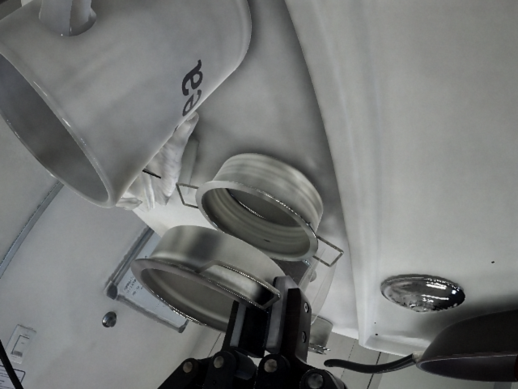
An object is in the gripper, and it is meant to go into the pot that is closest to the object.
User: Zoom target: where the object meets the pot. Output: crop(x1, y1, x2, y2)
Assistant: crop(90, 70, 380, 360)
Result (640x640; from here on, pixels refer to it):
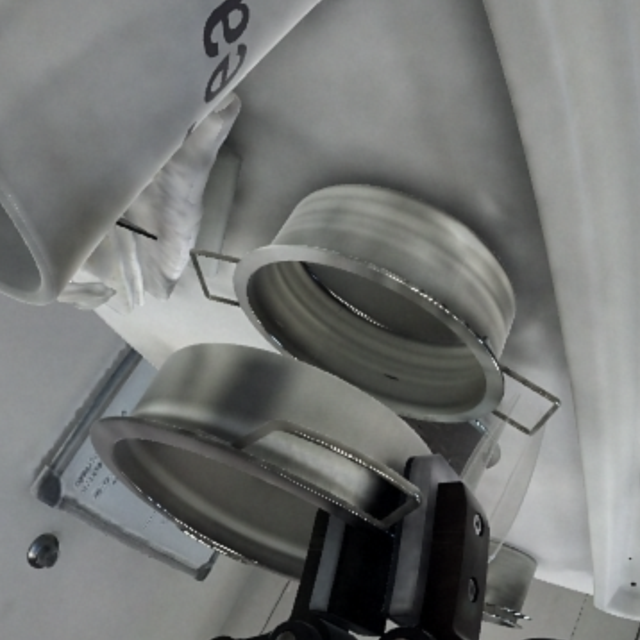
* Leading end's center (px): [296, 436]
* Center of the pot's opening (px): [360, 349]
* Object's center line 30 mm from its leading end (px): [253, 529]
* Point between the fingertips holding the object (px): [408, 481]
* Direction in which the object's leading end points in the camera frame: [0.32, -0.69, 0.65]
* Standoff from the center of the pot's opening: 40 mm
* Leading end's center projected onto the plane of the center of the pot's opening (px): [356, 324]
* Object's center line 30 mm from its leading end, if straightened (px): [247, 529]
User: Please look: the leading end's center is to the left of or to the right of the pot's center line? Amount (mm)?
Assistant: Left, 5 mm
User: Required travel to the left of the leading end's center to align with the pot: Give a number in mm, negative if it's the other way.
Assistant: -5
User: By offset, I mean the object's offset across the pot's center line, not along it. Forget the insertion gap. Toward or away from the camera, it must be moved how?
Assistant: Away from the camera
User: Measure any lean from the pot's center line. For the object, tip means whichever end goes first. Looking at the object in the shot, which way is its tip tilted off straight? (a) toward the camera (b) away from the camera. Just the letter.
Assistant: b
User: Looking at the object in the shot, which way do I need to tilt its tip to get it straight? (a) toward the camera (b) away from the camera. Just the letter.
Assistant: a
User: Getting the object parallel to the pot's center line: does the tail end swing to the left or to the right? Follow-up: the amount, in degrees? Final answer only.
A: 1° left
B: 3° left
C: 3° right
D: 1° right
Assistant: B
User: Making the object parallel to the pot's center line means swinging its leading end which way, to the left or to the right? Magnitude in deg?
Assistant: Right, 3°
